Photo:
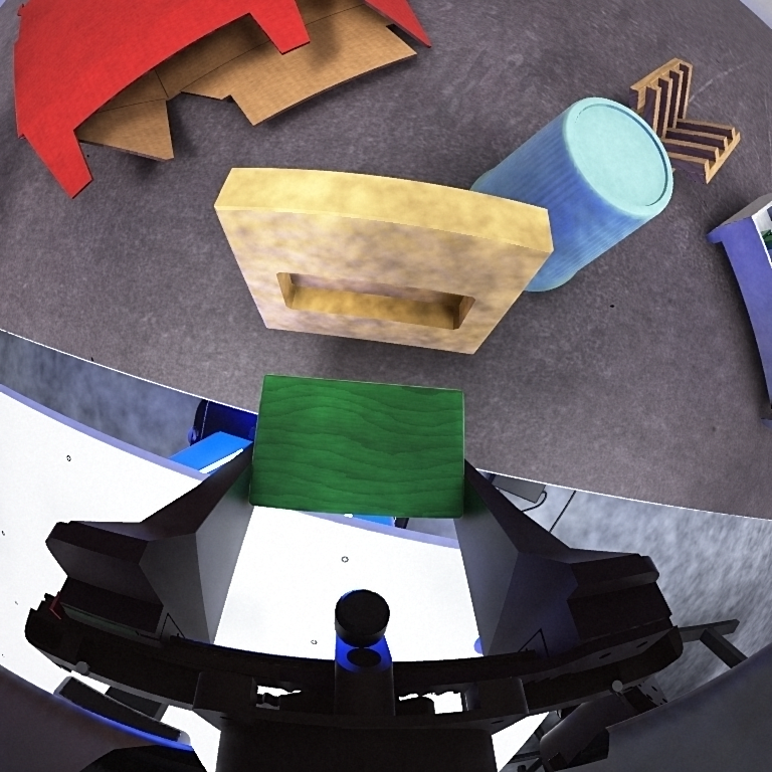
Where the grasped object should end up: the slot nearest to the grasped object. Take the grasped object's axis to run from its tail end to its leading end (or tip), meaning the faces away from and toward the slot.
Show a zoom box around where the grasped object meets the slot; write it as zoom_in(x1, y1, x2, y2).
zoom_in(220, 180, 580, 540)
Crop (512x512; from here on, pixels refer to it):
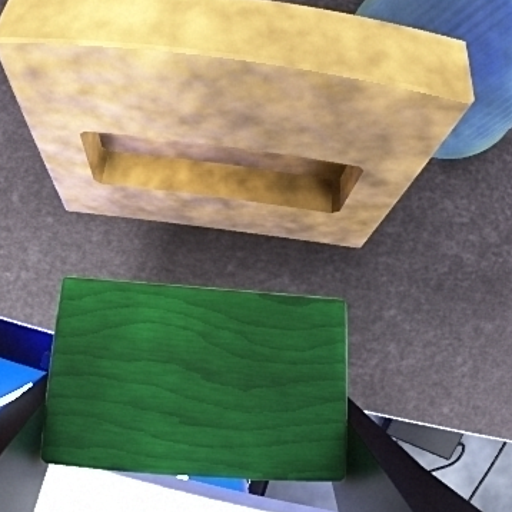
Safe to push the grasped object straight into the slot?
No. Swing the grasped object's tail end 3° to the left and 2° away from the viewer, pivoting on its leading end. Move the grasped object 9 mm toward the viewer. Then guide it straight in.
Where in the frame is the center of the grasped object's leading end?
[202, 301]
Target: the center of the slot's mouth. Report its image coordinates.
[218, 173]
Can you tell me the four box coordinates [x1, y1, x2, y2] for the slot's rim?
[78, 130, 365, 214]
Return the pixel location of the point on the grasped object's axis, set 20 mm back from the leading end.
[198, 375]
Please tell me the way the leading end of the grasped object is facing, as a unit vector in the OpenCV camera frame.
[0.05, -0.94, 0.33]
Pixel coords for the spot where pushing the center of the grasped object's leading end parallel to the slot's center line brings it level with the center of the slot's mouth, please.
[217, 188]
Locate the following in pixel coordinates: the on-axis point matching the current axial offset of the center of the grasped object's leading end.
[203, 291]
